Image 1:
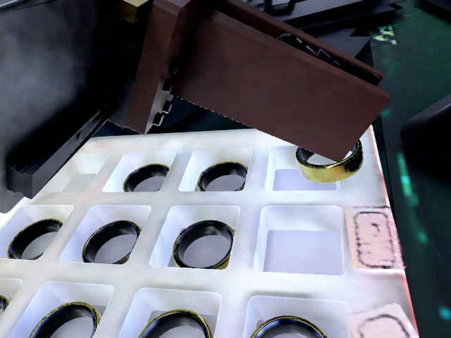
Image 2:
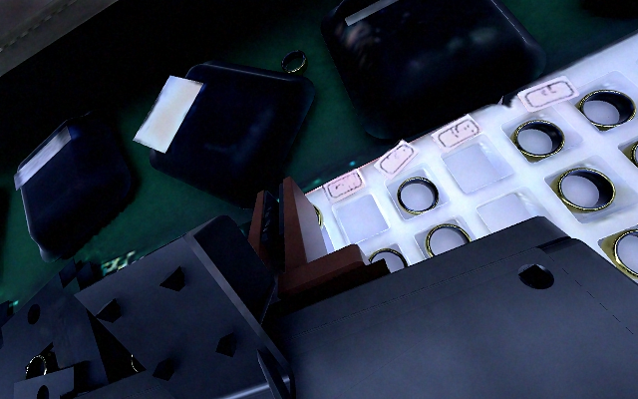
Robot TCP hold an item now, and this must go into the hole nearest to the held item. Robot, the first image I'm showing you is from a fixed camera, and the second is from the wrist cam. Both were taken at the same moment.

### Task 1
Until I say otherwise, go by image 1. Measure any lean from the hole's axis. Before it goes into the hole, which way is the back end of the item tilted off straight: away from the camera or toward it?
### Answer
The back end is tilted 4° away from the camera.

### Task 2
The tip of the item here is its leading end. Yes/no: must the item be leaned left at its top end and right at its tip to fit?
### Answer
no

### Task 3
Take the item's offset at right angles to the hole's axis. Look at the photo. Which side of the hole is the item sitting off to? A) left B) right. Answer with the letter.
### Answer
B

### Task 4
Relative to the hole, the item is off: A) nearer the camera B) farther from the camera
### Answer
A

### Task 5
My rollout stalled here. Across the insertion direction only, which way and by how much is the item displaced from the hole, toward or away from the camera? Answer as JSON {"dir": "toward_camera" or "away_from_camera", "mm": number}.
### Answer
{"dir": "toward_camera", "mm": 4.7}
